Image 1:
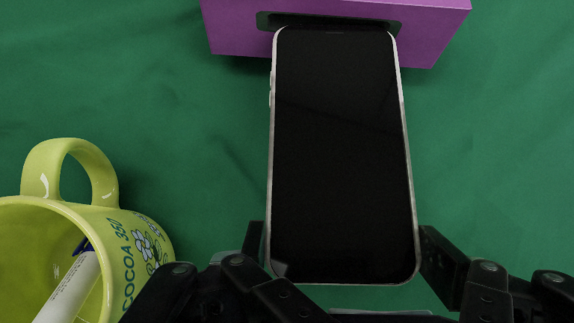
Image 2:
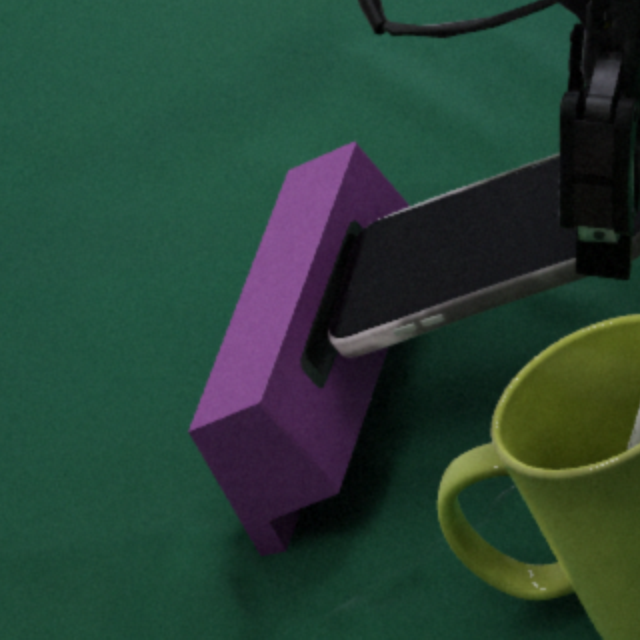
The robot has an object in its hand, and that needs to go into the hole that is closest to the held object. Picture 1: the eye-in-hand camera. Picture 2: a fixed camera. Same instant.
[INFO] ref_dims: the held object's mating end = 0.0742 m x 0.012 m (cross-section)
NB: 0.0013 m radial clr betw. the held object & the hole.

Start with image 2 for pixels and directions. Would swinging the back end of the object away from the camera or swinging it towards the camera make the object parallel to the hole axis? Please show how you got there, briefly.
If it were straight, the object would be seen about 57° from end-on
It's seen about 60° from end-on
Its back end leans 60 - 57 = 3° away from the camera, so its leading end points towards the camera
=> Towards
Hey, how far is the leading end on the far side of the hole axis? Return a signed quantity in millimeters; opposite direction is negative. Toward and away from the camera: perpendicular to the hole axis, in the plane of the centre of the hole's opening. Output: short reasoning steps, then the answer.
Image 2: leading end at (345, 295), hole at (338, 303)
Image 1: leading end at (333, 29), hole at (327, 26)
Let g be the gap along the axis, d the offset away from image 2's camera, and s the offset downward in image 2
s ≈ -2.0 mm
In image 2 it looks 3.8 mm out along the axis: 0.83 g + 0.55 d = 3.8
In image 1 it looks 3.1 mm across the axis (right is positive): 0.76 d - 0.65 s = 3.1
Solving: g = 3.0 mm, d = 2.4 mm
=> 2.4
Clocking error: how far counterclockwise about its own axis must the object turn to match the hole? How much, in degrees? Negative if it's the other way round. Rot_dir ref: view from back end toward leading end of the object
-2
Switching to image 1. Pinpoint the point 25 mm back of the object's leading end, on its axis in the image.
(334, 63)
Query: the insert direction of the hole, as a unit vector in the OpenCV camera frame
[0.04, -0.91, 0.41]
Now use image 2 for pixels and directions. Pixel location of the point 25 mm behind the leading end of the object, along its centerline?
(396, 277)
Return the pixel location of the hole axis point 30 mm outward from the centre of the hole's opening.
(396, 279)
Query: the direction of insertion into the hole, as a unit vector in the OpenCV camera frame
[-0.78, 0.34, 0.52]
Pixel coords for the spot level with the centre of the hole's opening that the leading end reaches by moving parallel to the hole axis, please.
(339, 297)
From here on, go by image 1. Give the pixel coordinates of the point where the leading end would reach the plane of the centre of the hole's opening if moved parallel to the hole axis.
(332, 26)
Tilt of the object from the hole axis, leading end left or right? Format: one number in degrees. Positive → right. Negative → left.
-1
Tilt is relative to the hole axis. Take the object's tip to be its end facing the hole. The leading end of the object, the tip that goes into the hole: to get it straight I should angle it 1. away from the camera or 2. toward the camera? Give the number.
1
